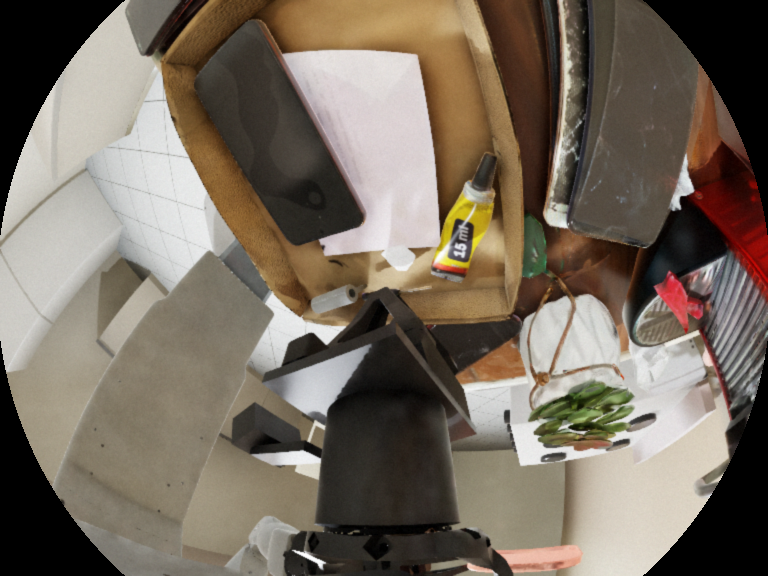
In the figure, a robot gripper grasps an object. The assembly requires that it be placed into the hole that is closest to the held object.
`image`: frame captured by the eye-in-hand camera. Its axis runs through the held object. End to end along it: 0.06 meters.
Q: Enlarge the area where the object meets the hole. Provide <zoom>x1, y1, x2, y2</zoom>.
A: <zoom>310, 240, 410, 340</zoom>
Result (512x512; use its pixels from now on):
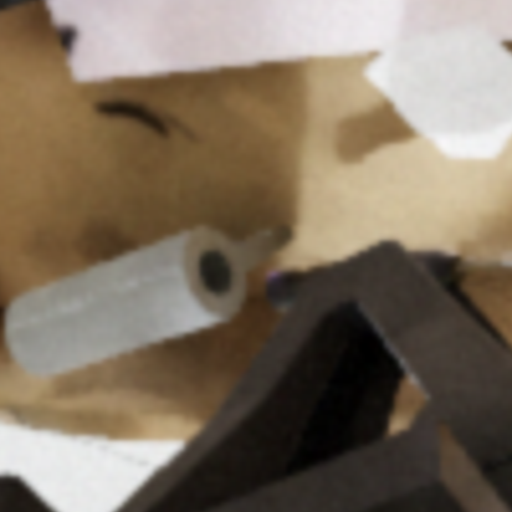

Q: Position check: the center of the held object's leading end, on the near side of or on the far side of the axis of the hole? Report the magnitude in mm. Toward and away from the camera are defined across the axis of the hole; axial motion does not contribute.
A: Far side, 6.9 mm

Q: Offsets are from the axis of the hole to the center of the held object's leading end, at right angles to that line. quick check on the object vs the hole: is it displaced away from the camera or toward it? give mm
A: away from the camera, 6.9 mm

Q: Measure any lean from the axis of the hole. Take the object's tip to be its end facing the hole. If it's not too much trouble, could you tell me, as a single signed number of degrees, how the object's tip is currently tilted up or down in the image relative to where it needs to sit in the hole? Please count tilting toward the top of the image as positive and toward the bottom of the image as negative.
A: +8°

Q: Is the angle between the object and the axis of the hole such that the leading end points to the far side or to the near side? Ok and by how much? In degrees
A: Far side, 6 deg

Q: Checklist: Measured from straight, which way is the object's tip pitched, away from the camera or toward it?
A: The tip is pitched 6° away from the camera.
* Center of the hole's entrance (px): (215, 272)
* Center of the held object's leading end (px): (276, 290)
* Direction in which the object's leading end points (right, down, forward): [-0.79, 0.12, 0.60]
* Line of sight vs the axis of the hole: 52 deg
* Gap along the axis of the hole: 4.8 mm
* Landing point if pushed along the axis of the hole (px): (253, 298)
